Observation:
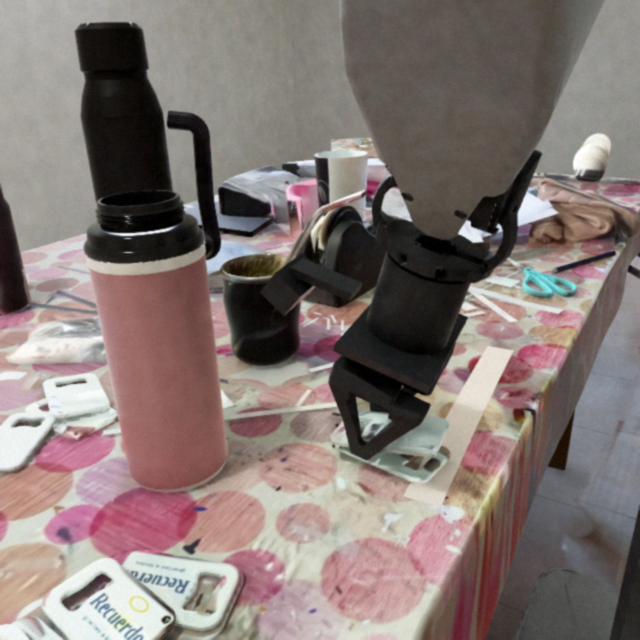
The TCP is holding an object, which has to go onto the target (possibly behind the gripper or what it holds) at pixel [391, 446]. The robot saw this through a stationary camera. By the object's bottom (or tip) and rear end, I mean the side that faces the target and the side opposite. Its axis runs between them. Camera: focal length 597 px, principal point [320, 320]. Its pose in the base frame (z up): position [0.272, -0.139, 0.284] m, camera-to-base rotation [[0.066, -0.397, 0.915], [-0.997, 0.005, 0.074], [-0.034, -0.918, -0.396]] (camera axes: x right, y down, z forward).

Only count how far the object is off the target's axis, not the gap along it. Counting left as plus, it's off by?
1.7 mm
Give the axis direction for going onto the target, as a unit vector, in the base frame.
[0.00, 0.00, -1.00]
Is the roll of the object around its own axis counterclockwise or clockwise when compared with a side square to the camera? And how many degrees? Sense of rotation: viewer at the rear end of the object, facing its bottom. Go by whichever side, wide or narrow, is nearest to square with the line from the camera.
Clockwise, 23°
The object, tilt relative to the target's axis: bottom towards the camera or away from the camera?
Towards
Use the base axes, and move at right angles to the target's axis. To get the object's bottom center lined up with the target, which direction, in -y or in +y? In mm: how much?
-y, 2.0 mm
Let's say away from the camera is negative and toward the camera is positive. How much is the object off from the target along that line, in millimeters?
+5.3 mm
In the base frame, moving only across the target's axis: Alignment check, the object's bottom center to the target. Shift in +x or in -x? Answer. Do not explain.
+x
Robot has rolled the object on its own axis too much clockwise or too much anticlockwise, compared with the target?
anticlockwise
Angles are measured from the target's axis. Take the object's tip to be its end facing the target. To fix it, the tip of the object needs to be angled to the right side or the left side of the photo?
It needs to be angled to the left side.
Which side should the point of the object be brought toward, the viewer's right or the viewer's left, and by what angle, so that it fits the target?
The viewer's left, 7°
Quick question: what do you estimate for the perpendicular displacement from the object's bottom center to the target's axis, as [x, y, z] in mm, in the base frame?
[5.2, -2.0, 0.0]
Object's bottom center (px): [389, 434]
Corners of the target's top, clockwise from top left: [329, 443], [365, 415], [455, 449], [423, 483]
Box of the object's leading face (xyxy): [326, 413, 452, 459]
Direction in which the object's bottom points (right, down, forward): [0.15, 0.93, 0.33]
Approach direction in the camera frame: [0.03, 0.92, 0.40]
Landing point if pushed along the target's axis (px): [389, 450]
